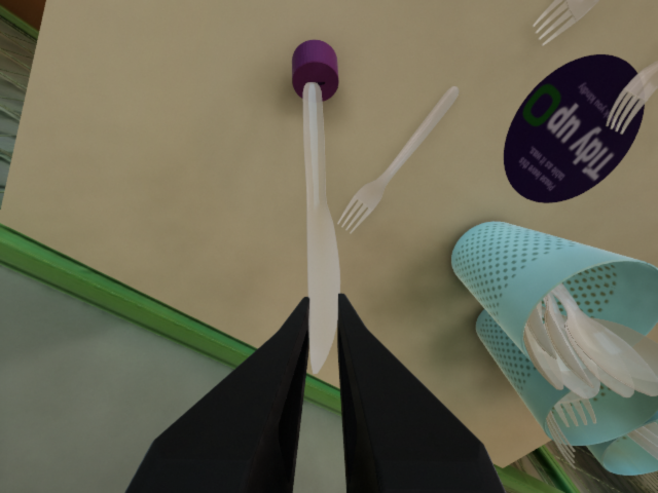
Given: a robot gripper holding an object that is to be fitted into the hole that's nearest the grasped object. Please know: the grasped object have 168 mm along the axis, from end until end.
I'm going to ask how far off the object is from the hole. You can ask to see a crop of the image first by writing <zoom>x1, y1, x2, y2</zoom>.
<zoom>250, 50, 360, 160</zoom>
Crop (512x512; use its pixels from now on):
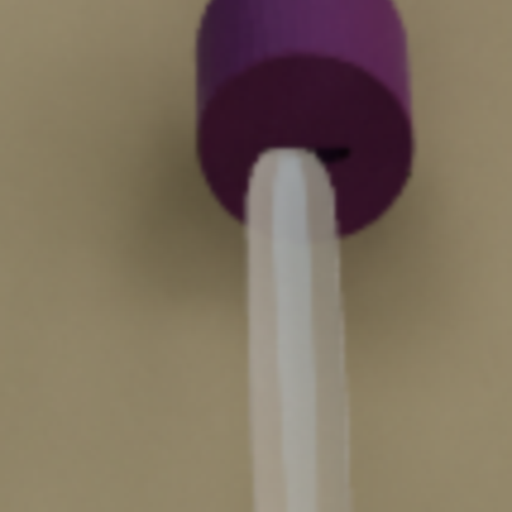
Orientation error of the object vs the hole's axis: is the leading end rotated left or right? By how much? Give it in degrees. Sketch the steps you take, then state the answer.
Leading end at [288, 149]
50 mm back along its center line: [303, 448]
If it were straight, that would be at [300, 475]
The difference has a component of 4.5 px right
At about 7.87 px/mm, that's 4.5 / 7.87 = 0.6 mm
Its back end leans asin(0.6 / 50) = 1° that way, so its leading end points left
Answer: left, 1°
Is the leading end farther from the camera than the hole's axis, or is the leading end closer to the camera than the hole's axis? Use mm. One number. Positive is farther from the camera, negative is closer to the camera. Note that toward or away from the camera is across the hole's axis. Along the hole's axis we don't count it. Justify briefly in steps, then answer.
Leading end at [288, 149], hole at [306, 157]
Gap along the axis ≈ 4.7 mm
Pushed straight in, it lands at [287, 121]
Its miss has a component of 36.6 px closer to the camera
Scale that way ≈ 6.33 px/mm
Offset = 36.6 / 6.33 = 5.8 mm
Answer: -5.8
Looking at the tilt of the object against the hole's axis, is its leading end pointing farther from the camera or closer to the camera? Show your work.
Leading end at [288, 149]
50 mm back along its center line: [303, 448]
If it were straight, that would be at [300, 475]
The difference has a component of 24.9 px closer to the camera
At about 4.77 px/mm, that's 24.9 / 4.77 = 5.2 mm
Its back end leans asin(5.2 / 50) = 6° that way, so its leading end points farther from the camera
Answer: farther
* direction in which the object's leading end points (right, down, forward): [-0.06, -0.95, 0.30]
